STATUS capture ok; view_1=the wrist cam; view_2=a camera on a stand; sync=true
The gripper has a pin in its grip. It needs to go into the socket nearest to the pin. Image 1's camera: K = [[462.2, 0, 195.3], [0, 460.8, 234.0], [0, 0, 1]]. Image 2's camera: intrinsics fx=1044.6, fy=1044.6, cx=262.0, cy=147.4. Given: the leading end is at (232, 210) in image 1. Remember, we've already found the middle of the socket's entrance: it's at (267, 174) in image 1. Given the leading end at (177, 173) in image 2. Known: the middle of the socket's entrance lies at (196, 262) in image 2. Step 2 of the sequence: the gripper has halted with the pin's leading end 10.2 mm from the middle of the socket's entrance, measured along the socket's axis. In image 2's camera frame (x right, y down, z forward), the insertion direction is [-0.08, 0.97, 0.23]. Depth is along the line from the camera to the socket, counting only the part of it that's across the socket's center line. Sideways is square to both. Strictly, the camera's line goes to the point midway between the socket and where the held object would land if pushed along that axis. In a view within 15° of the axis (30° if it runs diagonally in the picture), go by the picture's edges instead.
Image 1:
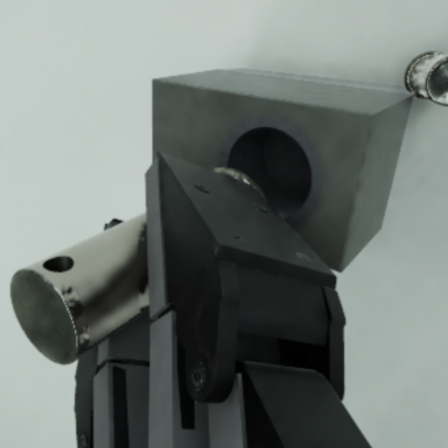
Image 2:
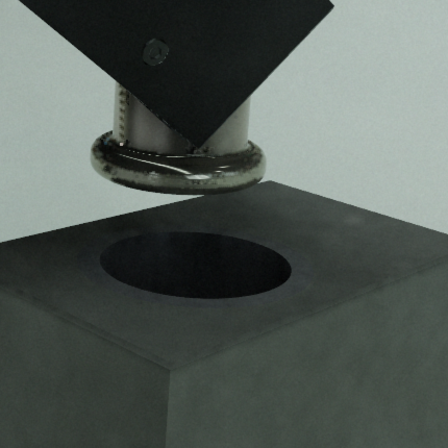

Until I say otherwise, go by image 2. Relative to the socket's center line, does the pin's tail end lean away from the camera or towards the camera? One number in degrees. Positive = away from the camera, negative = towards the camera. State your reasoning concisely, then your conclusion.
Leading end at (177, 173)
10 mm back along its center line: (182, 107)
If it were straight, that would be at (182, 107)
The difference has a component of 0.0 px away from the camera
At about 1.37 px/mm, that's 0.0 / 1.37 = 0.0 mm
Its tail end leans asin(0.0 / 10) = 0° that way
=> 0
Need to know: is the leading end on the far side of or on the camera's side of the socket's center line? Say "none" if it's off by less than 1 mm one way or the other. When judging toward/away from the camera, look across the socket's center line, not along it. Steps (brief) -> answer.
Image 2: leading end at (177, 173), socket at (196, 262)
Image 1: leading end at (232, 210), socket at (267, 174)
Let g be the gap along the axis, d the offset away from image 2's camera, and s the offset to the right in image 2
s ≈ -3.5 mm
In image 2 it looks 12.8 mm out along the axis: 0.94 g + 0.34 d = 12.8
In image 1 it looks 13.2 mm out along the axis: 0.53 g + 0.84 d + 0.09 s = 13.2
Solving: g = 10.1 mm, d = 9.7 mm
=> far side
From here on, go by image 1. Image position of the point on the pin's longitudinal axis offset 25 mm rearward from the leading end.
(176, 241)
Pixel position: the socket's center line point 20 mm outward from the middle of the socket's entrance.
(229, 194)
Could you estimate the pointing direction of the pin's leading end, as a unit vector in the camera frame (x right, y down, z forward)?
[0.60, -0.34, 0.73]
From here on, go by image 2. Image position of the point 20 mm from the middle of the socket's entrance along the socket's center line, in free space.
(206, 124)
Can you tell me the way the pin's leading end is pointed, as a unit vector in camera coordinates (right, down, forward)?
[-0.08, 0.97, 0.23]
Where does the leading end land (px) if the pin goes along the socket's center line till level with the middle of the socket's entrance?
(173, 238)
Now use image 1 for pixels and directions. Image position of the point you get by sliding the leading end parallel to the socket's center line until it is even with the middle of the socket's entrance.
(250, 200)
